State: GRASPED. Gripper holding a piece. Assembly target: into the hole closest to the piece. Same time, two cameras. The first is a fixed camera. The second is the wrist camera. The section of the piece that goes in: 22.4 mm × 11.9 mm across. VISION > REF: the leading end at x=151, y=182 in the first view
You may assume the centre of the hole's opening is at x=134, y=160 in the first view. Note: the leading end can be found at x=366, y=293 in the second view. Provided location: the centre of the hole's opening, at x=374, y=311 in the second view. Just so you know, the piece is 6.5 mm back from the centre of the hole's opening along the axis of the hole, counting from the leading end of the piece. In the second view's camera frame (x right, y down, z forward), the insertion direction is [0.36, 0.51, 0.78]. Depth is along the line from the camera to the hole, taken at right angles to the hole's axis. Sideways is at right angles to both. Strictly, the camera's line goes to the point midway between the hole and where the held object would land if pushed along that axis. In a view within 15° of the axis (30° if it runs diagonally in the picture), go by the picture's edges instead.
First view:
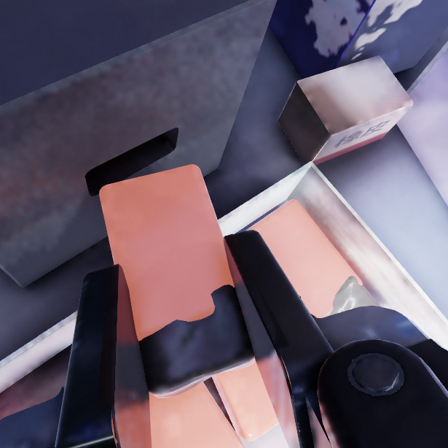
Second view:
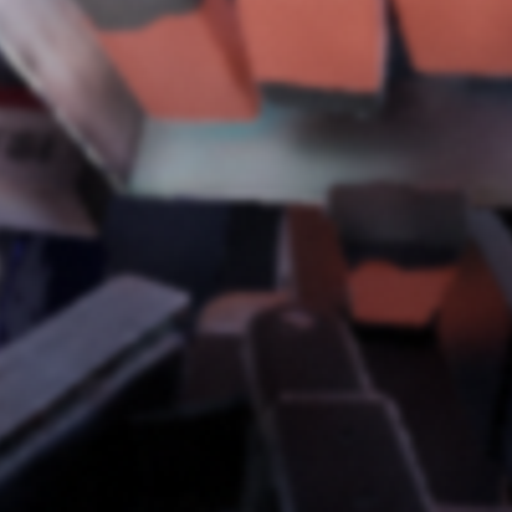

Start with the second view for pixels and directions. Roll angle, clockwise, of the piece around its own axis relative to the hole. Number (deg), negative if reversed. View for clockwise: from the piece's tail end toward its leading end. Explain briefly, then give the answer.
Across its leading end, its midline runs from x=304, y=291 to x=427, y=295
Matched to the hole, that would run from x=305, y=284 to x=426, y=303
So it's rolled about 7° counterclockwise
Answer: -7
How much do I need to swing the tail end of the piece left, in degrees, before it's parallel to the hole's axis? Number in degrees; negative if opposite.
13
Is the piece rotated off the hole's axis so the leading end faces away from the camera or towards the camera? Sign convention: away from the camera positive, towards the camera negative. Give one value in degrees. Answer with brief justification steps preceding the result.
Leading end at x=366, y=293
30 mm back along its center line: x=388, y=241
If it were straight, that would be at x=323, y=219
The difference has a component of 45.2 px towards the camera
At about 5.61 px/mm, that's 45.2 / 5.61 = 8.1 mm
Its tail end leans asin(8.1 / 30) = 16° that way, so its leading end points away from the camera
Answer: 16
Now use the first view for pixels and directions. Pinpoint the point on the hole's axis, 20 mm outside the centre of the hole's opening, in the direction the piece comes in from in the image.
x=185, y=228
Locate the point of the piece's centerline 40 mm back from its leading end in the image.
x=201, y=362
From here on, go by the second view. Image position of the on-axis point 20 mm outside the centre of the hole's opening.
x=349, y=267
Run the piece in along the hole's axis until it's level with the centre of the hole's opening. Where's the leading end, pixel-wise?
x=373, y=307
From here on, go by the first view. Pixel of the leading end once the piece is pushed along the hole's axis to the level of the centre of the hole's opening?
x=135, y=161
